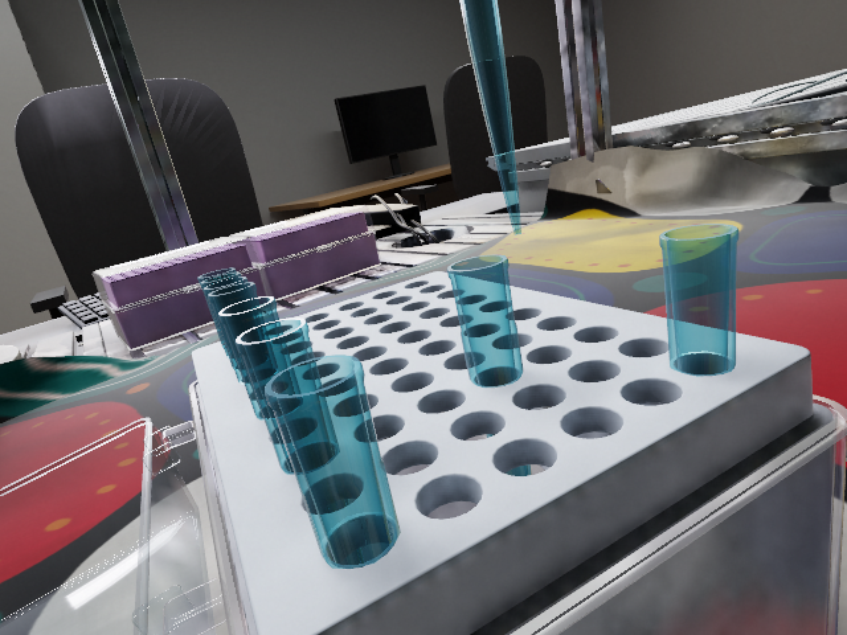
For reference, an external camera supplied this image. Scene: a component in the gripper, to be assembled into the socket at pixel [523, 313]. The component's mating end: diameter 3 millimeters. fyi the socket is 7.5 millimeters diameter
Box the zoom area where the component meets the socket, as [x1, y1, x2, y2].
[420, 0, 770, 350]
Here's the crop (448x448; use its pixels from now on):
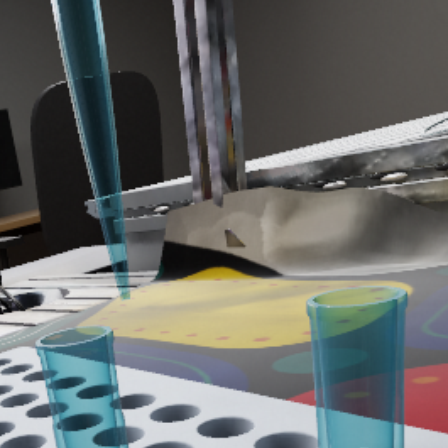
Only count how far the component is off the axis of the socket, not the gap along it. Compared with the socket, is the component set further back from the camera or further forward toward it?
Further back
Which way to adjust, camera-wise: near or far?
Near.
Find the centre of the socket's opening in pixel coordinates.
(132, 400)
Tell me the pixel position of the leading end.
(125, 299)
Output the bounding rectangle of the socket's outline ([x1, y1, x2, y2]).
[110, 393, 156, 409]
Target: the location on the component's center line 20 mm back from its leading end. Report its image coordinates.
(104, 174)
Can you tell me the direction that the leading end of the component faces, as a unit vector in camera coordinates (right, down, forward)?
[0.22, 0.93, 0.29]
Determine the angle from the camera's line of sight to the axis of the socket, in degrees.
71.5 deg
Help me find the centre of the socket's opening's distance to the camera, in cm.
11.4 cm
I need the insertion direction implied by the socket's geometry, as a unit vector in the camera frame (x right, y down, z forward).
[0.21, 0.93, 0.29]
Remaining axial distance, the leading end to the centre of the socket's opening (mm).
16.0 mm
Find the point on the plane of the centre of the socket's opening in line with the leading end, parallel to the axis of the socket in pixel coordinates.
(140, 389)
